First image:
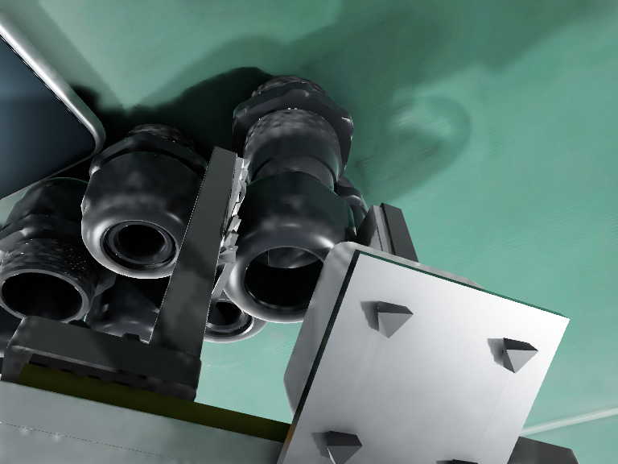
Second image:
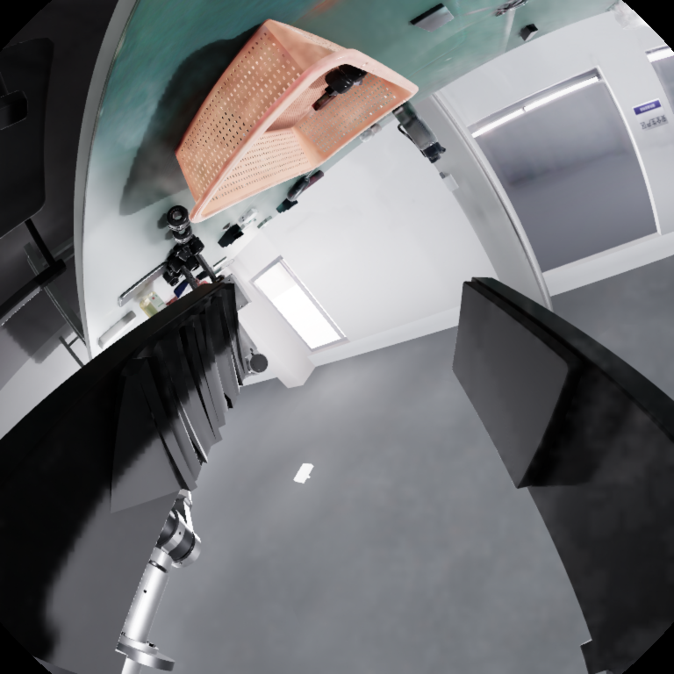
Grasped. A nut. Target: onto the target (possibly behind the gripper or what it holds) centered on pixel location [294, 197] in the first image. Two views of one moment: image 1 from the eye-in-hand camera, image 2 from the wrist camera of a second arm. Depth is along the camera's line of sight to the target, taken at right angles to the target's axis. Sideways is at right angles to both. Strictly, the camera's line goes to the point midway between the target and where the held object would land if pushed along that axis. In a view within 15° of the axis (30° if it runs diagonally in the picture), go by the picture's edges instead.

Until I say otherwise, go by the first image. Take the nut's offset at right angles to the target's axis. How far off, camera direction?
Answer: 7 mm too far from the camera.
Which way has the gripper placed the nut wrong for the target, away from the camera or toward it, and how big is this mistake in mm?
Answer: Away from the camera, 7 mm.
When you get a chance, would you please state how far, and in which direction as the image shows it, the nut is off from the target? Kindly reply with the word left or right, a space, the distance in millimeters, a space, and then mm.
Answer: left 3 mm
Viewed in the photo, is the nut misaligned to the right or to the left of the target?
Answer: Left
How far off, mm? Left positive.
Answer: 3 mm
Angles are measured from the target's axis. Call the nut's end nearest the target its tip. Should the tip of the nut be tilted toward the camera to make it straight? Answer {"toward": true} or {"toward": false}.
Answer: {"toward": true}
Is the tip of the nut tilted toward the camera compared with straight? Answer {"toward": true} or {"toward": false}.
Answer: {"toward": false}
